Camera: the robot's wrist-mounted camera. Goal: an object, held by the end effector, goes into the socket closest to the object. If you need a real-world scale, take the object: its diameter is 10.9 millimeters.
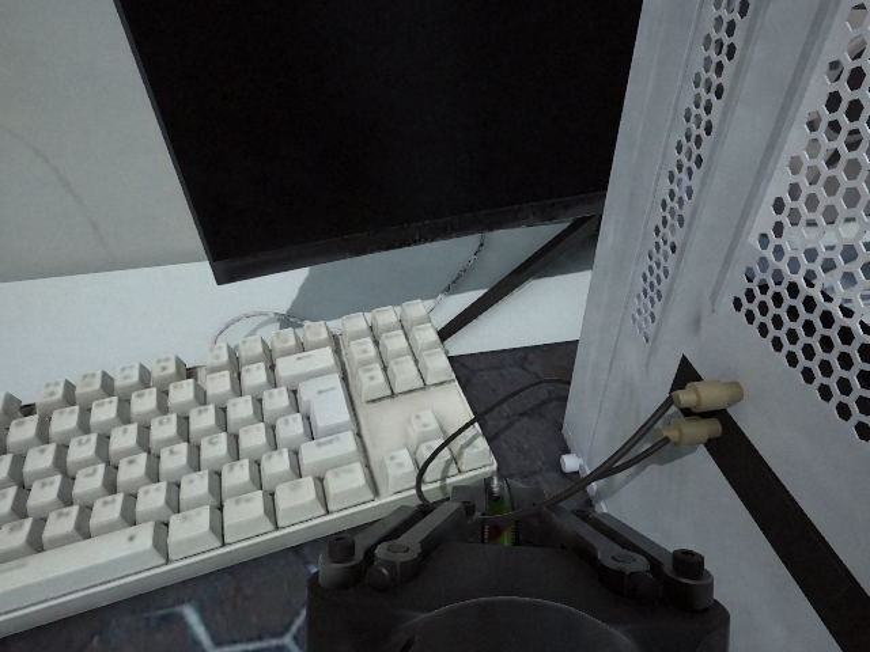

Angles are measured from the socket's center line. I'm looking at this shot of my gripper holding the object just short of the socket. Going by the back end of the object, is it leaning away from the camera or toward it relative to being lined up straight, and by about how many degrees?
Away from the camera, 5°
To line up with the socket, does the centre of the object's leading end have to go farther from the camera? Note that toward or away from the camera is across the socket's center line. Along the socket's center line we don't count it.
No
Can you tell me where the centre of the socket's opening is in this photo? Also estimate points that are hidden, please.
[487, 525]
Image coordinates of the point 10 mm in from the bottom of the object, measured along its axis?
[495, 478]
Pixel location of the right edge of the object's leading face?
[507, 494]
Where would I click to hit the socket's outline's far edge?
[488, 510]
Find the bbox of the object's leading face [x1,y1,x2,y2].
[481, 482, 507, 503]
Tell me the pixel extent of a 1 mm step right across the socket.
2.3
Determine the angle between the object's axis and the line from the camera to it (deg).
38°
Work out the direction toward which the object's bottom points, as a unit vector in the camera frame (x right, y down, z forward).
[0.02, 0.82, 0.57]
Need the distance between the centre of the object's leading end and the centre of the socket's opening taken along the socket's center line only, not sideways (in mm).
12.1 mm
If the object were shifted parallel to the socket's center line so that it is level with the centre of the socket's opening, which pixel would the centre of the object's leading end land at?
[493, 508]
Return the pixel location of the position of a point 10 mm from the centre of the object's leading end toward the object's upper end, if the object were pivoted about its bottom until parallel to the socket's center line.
[495, 479]
